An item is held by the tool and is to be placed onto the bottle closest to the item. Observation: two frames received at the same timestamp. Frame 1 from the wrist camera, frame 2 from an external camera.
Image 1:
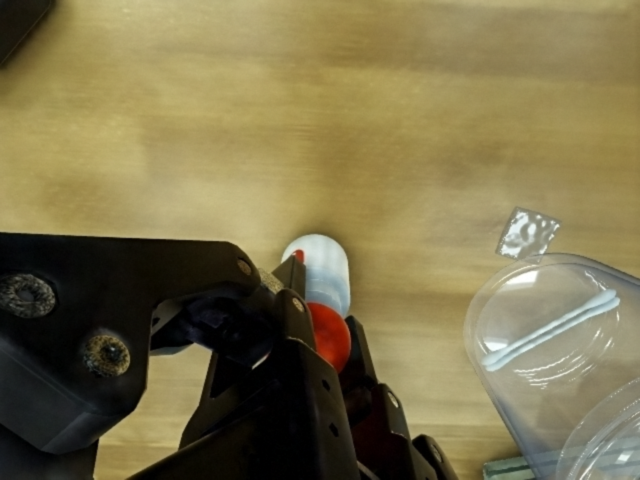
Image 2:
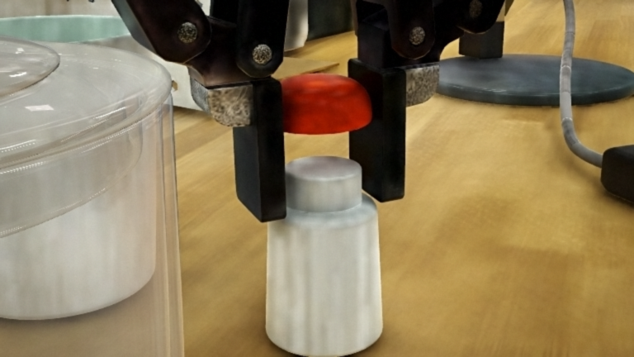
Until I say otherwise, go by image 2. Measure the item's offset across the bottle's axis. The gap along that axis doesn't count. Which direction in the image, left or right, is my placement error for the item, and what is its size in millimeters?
Left, 1.0 mm

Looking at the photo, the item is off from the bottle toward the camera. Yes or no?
No
